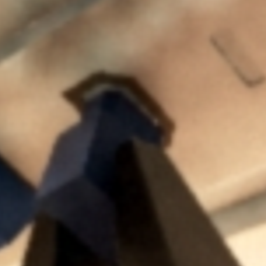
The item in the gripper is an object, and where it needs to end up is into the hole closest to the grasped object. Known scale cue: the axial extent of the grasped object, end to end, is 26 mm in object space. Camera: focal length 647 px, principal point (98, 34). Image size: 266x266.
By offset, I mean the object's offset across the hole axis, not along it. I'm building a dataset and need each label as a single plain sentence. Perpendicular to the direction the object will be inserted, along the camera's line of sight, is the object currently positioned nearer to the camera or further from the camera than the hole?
It is positioned nearer to the camera.
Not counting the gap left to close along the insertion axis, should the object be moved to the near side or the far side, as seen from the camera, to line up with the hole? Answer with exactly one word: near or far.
far
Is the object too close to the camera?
Yes.
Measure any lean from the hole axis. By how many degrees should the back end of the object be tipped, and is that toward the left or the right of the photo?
2°, toward the right.
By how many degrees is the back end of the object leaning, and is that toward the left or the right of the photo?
2°, toward the left.
